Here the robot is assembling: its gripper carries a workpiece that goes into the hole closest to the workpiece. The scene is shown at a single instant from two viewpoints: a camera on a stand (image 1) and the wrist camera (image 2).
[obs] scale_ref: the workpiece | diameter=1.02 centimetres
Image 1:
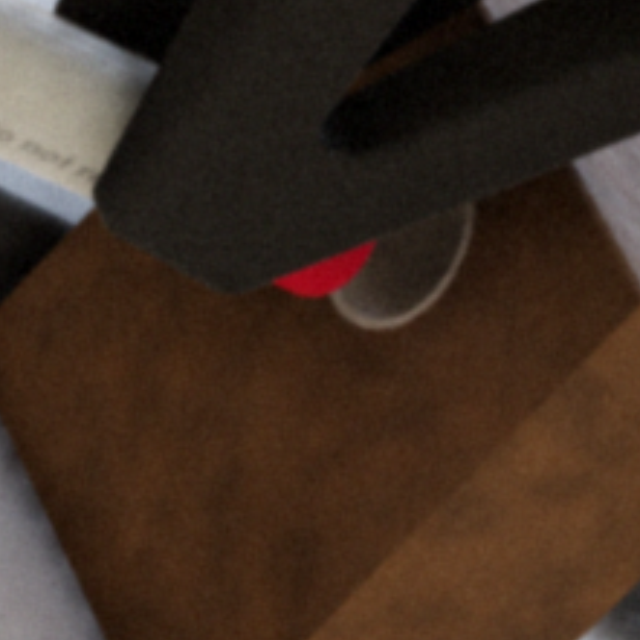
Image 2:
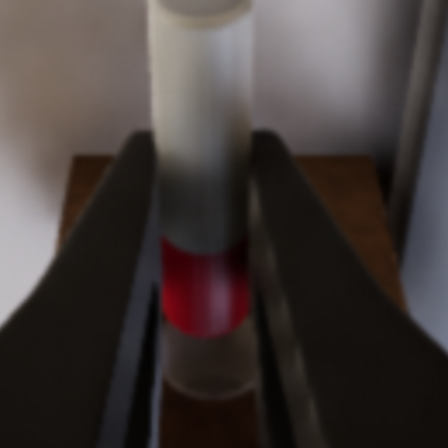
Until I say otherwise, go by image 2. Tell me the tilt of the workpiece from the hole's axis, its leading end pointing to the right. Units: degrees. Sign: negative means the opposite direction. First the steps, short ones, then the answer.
Leading end at (206, 311)
30 mm back along its center line: (202, 111)
If it were straight, that would be at (203, 109)
The difference has a component of 1.1 px to the left
At about 9.58 px/mm, that's 1.1 / 9.58 = 0.1 mm
Its tail end leans asin(0.1 / 30) = 0° that way
Final answer: 0
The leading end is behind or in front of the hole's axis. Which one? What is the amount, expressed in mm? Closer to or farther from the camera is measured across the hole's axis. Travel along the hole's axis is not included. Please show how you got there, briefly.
Image 2: leading end at (206, 311), hole at (212, 348)
Image 1: leading end at (342, 234), hole at (398, 233)
Let g be the gap along the axis, d the offset away from image 2's camera, and s the offset to the right in image 2
s ≈ -0.7 mm
In image 2 it looks 4.2 mm out along the axis: 0.64 g + 0.77 d = 4.2
In image 1 it looks 1.7 mm across the axis (down is positive): 0.89 d - 0.45 s = 1.7
Solving: g = 4.7 mm, d = 1.6 mm
Final answer: Behind, 1.6 mm
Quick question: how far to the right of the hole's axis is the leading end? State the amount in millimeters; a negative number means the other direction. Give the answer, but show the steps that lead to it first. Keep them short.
Leading end at (206, 311), hole at (212, 348)
Gap along the axis ≈ 4.7 mm
Pushed straight in, it lands at (206, 338)
Its miss has a component of 6.0 px to the left
Scale that way ≈ 8.25 px/mm
Offset = 6.0 / 8.25 = 0.7 mm
Final answer: -0.7
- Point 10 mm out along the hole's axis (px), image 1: (301, 188)
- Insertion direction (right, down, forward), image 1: [0.66, 0.30, 0.69]
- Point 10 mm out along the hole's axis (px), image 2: (212, 289)
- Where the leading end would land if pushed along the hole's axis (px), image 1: (388, 255)
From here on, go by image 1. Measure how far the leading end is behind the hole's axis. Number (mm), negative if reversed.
0.0
